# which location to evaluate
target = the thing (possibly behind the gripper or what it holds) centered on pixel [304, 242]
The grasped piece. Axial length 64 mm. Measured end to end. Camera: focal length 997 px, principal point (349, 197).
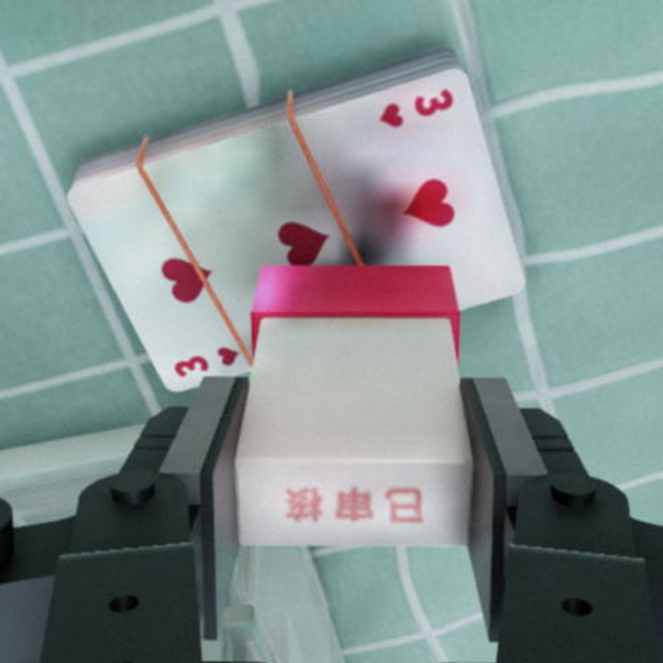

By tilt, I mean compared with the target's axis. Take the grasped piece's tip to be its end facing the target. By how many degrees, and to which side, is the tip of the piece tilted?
3° to the right
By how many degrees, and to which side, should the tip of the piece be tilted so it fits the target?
3° to the left
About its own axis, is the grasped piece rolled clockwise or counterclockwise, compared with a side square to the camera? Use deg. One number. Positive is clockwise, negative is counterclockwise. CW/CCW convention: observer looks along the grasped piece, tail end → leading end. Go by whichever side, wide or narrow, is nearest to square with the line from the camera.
-1
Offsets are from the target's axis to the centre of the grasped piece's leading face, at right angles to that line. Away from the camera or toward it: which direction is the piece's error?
Away from the camera.
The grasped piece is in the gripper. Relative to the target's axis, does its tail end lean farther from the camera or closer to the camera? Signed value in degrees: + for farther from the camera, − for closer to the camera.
-8
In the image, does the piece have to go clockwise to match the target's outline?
No.
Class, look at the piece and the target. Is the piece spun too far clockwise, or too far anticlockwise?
clockwise
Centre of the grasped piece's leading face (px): (355, 304)
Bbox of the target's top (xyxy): [59, 58, 529, 399]
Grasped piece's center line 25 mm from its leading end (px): (355, 366)
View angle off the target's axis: 31°
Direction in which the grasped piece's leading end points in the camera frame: [0.01, -0.34, 0.94]
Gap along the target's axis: 14.7 mm
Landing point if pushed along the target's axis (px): (351, 265)
